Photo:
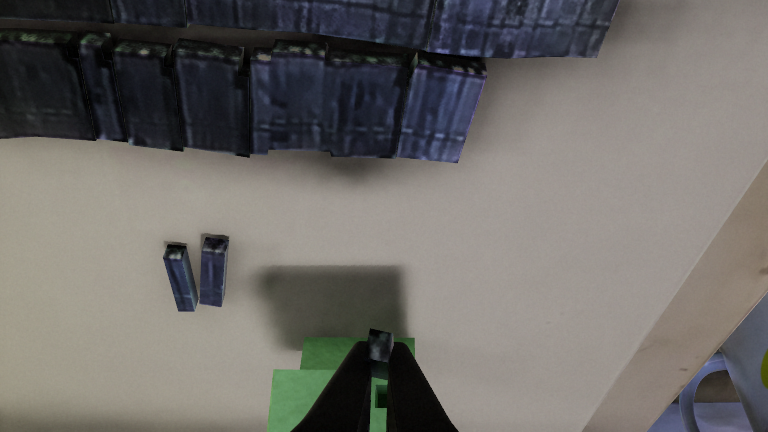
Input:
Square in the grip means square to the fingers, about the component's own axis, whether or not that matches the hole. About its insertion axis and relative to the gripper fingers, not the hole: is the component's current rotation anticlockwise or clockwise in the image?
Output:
clockwise

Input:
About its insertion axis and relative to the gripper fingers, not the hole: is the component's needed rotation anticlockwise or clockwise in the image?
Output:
anticlockwise

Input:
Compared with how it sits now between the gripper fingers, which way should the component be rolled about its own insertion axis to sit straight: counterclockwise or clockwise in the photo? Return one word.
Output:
counterclockwise

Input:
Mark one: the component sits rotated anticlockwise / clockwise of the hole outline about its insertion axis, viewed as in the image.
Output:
clockwise

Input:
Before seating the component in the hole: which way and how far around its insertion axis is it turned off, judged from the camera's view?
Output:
clockwise 11°

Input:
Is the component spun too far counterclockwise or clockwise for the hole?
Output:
Clockwise

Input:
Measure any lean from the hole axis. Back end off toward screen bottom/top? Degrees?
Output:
Toward screen bottom, 5°
